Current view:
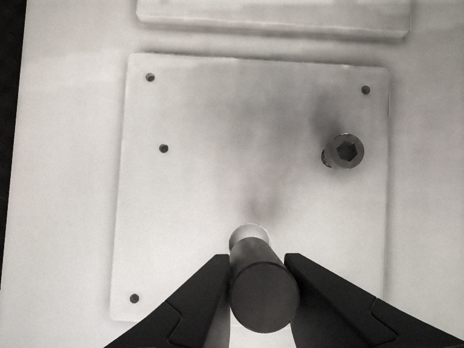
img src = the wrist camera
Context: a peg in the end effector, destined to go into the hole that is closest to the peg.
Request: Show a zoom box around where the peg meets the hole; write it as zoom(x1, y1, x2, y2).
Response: zoom(180, 220, 290, 330)
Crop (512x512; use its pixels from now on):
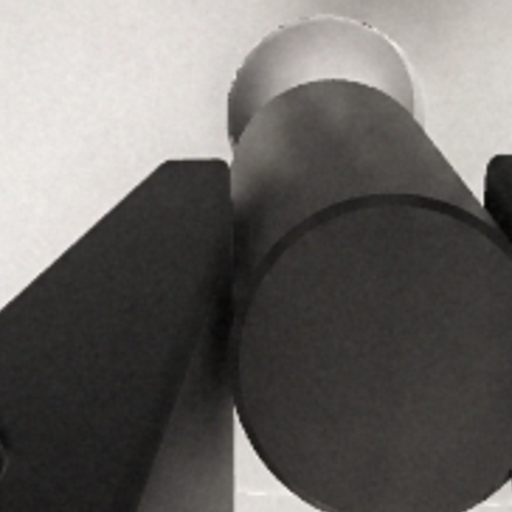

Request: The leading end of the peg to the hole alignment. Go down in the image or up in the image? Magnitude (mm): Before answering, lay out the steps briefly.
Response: Leading end at x=333, y=183, hole at x=326, y=115
Gap along the axis ≈ 16.9 mm
Pushed straight in, it lands at x=318, y=150
Its miss has a component of 34.7 px down in the image
Scale that way ≈ 11.6 px/mm
Offset = 34.7 / 11.6 = 3.0 mm
Answer: 3.0 mm up

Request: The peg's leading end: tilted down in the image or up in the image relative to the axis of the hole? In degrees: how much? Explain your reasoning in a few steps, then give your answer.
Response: Leading end at x=333, y=183
30 mm back along its center line: x=363, y=272
If it were straight, that would be at x=370, y=268
The difference has a component of 3.2 px down in the image
At about 17.01 px/mm, that's 3.2 / 17.01 = 0.2 mm
Its back end leans asin(0.2 / 30) = 0° that way
Answer: 0°

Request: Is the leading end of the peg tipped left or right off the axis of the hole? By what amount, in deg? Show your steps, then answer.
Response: Leading end at x=333, y=183
30 mm back along its center line: x=363, y=272
If it were straight, that would be at x=370, y=268
The difference has a component of 6.8 px left
At about 16.72 px/mm, that's 6.8 / 16.72 = 0.4 mm
Its back end leans asin(0.4 / 30) = 1° that way, so its leading end points right
Answer: 1° right

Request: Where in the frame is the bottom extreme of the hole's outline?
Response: x=326, y=216

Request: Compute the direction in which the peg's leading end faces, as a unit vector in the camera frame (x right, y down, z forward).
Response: [-0.01, 0.06, 1.00]

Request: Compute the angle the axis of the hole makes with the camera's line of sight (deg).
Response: 8
